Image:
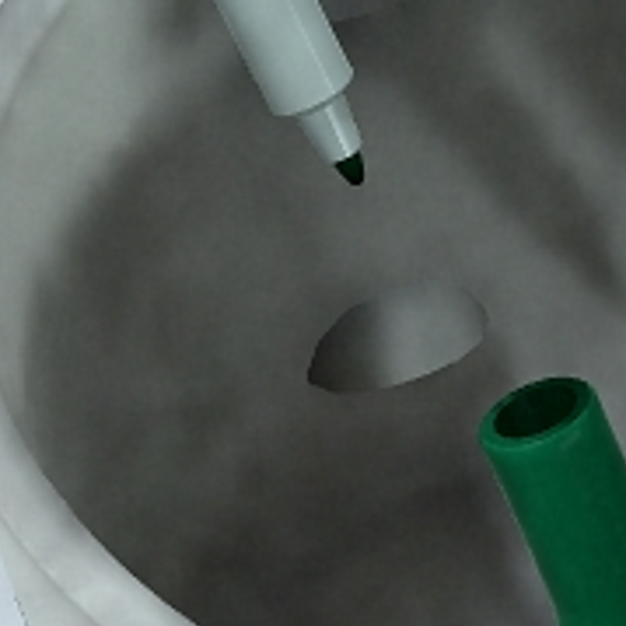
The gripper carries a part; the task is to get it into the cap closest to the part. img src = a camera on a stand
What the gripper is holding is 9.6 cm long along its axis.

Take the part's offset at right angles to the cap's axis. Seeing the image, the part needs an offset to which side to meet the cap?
The right
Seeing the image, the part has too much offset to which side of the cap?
The left
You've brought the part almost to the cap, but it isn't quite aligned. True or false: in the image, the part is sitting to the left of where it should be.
True
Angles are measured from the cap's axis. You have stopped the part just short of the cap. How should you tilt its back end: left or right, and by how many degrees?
Right, 3°
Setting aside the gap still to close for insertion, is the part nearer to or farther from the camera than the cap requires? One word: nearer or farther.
nearer
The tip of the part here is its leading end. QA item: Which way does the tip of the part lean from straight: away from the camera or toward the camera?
The tip leans 8° toward the camera.
